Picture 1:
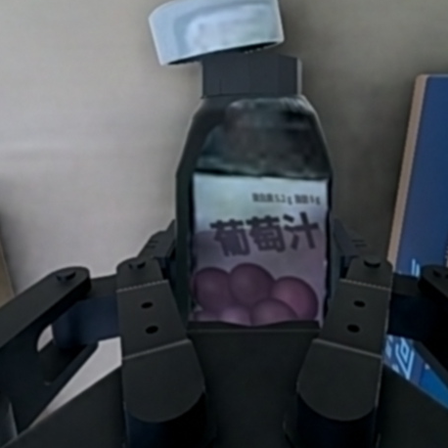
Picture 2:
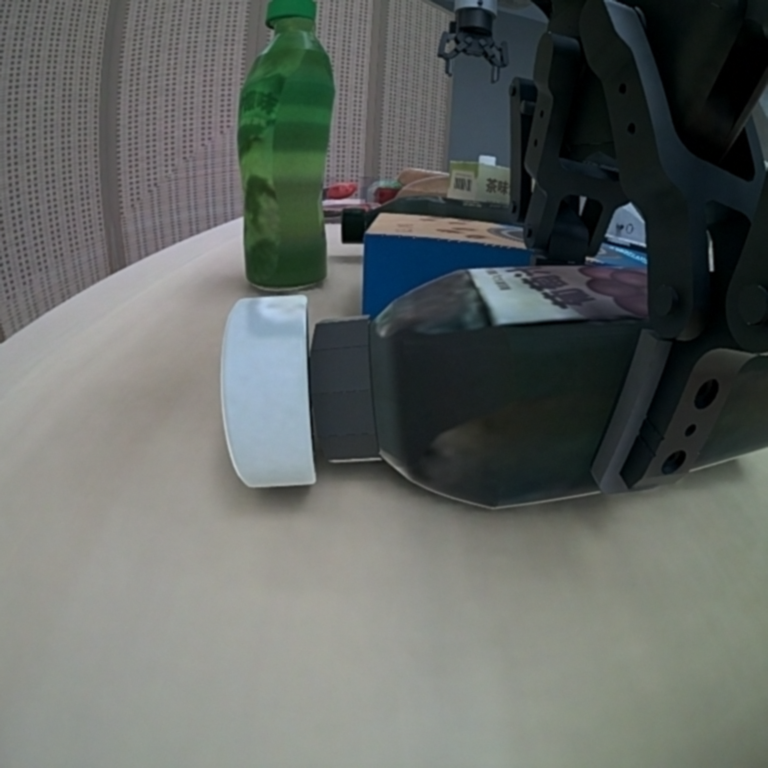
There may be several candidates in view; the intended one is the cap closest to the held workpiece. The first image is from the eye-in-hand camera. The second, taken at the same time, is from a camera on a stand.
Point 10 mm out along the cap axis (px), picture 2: [352, 387]
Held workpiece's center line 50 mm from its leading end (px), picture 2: [519, 375]
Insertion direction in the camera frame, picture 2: [-0.98, 0.05, -0.17]
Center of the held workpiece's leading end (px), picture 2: [327, 391]
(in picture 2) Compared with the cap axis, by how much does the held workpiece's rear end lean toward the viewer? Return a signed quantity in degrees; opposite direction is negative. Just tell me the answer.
13
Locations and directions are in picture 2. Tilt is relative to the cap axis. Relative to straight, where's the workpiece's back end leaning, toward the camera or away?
It's leaning toward the camera.
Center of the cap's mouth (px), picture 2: [309, 389]
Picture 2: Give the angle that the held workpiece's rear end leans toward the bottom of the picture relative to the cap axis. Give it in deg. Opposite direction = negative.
-2
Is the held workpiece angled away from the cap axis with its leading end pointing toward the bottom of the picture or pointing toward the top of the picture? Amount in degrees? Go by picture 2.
Down, 2 degrees
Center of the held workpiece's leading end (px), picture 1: [250, 62]
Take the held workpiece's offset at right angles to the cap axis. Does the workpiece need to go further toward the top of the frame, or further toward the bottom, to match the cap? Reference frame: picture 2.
Further toward the top
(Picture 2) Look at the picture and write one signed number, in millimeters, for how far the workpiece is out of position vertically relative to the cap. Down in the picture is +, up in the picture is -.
+0.7 mm
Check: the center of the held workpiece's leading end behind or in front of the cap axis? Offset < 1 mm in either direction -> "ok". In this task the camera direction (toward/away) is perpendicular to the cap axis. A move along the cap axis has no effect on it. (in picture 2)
Behind
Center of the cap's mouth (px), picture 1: [222, 53]
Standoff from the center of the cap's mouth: 4.5 mm
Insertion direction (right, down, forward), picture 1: [-0.18, -0.95, -0.26]
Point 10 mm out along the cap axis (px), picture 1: [228, 82]
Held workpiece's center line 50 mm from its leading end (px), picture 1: [251, 197]
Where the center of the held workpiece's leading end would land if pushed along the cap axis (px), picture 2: [310, 392]
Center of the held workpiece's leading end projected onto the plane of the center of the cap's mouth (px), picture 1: [248, 49]
